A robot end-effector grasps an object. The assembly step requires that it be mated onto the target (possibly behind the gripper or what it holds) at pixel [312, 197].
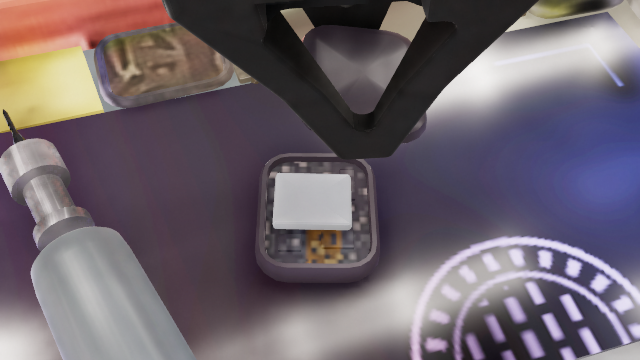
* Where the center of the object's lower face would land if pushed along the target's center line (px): [353, 158]
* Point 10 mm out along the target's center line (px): [313, 178]
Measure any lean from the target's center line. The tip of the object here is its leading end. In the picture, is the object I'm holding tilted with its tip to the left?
Yes
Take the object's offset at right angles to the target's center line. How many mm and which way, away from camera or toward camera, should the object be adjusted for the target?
16 mm toward the camera.
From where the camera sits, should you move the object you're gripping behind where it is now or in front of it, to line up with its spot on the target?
In front
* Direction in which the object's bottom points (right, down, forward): [-0.13, 0.59, 0.80]
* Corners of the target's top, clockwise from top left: [275, 170], [351, 172], [352, 226], [271, 224]
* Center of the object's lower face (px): [360, 84]
